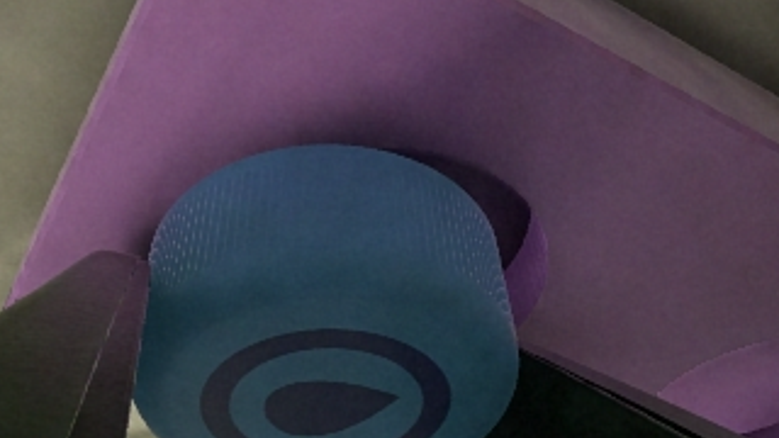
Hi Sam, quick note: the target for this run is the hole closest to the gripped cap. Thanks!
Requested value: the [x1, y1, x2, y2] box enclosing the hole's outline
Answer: [205, 147, 547, 385]

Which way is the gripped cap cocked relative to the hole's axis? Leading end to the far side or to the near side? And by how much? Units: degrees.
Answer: 1° to the near side

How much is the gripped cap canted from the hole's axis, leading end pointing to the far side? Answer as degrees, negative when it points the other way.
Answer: -1

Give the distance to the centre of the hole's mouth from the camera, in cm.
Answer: 8.3 cm

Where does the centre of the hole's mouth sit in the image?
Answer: (378, 282)

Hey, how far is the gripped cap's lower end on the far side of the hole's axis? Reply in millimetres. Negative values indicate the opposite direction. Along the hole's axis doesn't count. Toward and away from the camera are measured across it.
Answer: -4

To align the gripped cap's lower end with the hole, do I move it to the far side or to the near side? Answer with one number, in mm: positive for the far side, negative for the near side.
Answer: +4

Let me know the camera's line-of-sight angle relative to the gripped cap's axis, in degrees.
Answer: 48

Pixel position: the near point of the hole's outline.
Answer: (376, 147)

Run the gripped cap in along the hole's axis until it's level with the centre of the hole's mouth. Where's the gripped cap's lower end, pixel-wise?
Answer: (326, 255)

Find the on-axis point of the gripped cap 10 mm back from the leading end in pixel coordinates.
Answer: (327, 366)

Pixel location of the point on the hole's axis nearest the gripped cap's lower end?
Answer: (380, 305)

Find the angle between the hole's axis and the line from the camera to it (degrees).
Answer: 48

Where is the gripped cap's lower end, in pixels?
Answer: (326, 278)
